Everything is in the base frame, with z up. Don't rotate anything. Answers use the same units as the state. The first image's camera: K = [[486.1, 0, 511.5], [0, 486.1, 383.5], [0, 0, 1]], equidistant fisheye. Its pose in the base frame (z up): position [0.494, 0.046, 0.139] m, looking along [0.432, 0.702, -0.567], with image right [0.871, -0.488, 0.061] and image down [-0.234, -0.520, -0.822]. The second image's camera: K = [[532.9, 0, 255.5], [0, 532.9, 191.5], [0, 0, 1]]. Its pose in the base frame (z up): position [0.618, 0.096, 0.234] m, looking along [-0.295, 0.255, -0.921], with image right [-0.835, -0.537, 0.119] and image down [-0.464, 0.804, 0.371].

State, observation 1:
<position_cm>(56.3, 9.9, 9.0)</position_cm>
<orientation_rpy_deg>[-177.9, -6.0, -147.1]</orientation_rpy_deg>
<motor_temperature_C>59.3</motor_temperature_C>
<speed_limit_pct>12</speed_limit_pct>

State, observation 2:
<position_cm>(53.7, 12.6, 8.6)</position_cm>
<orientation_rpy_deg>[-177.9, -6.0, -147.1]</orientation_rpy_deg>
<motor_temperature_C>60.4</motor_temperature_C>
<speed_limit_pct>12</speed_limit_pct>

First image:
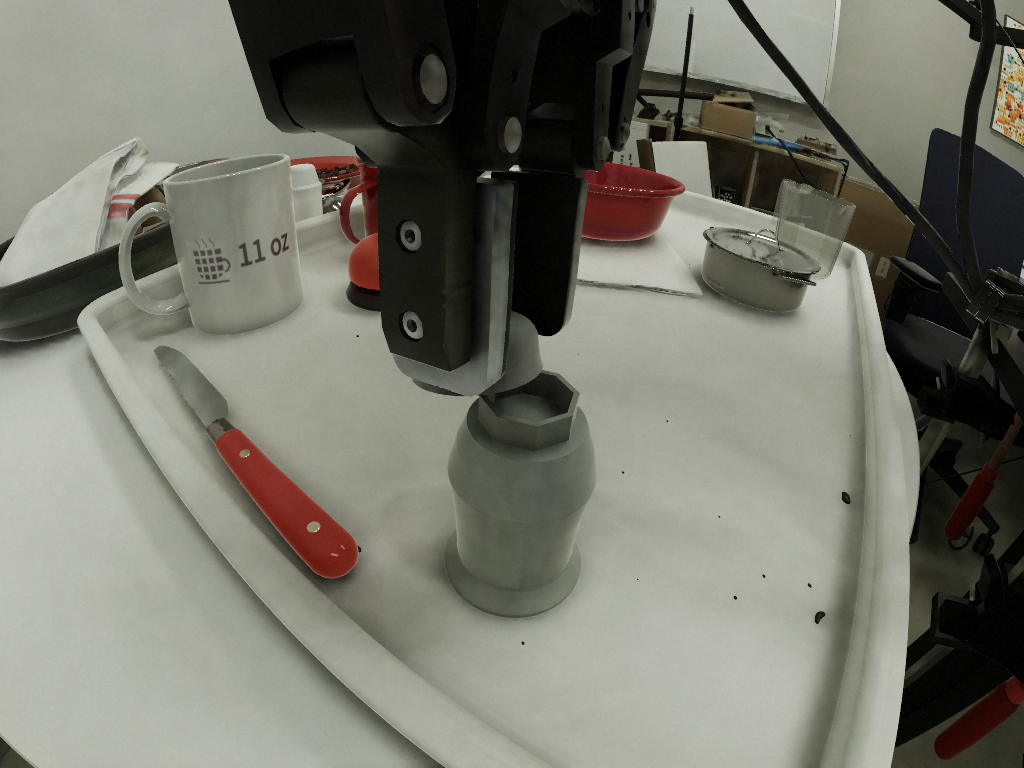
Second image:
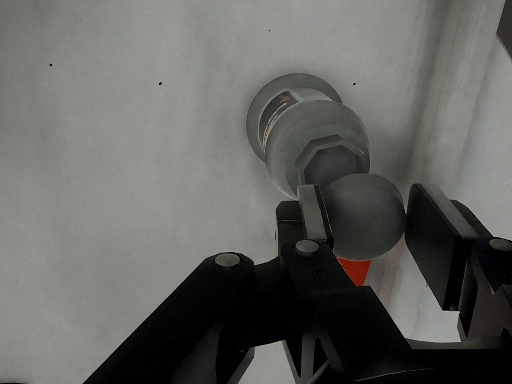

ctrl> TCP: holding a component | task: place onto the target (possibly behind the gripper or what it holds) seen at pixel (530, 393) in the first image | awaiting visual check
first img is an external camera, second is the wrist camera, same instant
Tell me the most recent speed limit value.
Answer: 12%

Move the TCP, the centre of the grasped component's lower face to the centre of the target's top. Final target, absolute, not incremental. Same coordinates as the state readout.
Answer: (54.8, 12.1, 7.9)

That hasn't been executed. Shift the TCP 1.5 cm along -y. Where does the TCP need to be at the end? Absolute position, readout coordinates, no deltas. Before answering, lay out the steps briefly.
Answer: Now at (53.7, 12.6, 8.6)
Move by (0.0, -1.5, 0.0)
x: 53.7 + 0.0 = 53.7
y: 12.6 - 1.5 = 11.1
z: 8.6 + 0.0 = 8.6
Answer: (53.7, 11.1, 8.6)
